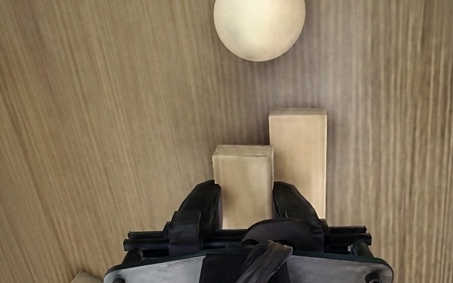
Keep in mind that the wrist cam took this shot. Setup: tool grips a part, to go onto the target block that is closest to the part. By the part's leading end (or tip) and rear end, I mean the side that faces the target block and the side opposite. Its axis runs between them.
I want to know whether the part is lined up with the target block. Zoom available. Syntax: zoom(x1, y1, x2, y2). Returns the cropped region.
zoom(100, 33, 350, 283)
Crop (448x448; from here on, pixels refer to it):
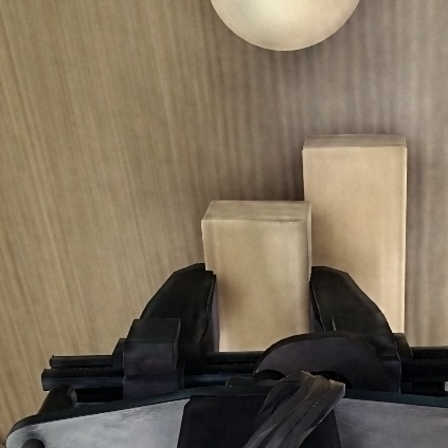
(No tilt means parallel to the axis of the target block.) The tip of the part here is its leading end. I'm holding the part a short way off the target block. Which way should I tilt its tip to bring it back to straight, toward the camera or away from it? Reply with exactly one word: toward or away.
away
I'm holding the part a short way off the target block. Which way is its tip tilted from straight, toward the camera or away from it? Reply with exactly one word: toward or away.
toward
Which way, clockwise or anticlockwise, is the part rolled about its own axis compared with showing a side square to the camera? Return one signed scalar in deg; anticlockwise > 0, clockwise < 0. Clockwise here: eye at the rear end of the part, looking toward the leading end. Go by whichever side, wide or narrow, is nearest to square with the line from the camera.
14
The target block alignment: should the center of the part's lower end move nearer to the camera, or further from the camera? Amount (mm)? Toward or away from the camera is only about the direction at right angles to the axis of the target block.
Nearer, 2.1 mm
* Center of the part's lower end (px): (265, 288)
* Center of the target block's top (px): (355, 286)
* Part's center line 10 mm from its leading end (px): (261, 306)
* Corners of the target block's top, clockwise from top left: (300, 147), (408, 144), (403, 408), (312, 403)
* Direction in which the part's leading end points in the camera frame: [0.18, -0.39, 0.90]
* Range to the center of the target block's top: 20.3 cm
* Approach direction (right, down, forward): [0.19, -0.36, 0.91]
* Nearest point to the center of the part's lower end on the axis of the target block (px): (355, 296)
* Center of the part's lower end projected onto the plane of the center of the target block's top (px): (267, 279)
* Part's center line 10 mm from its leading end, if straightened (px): (260, 305)
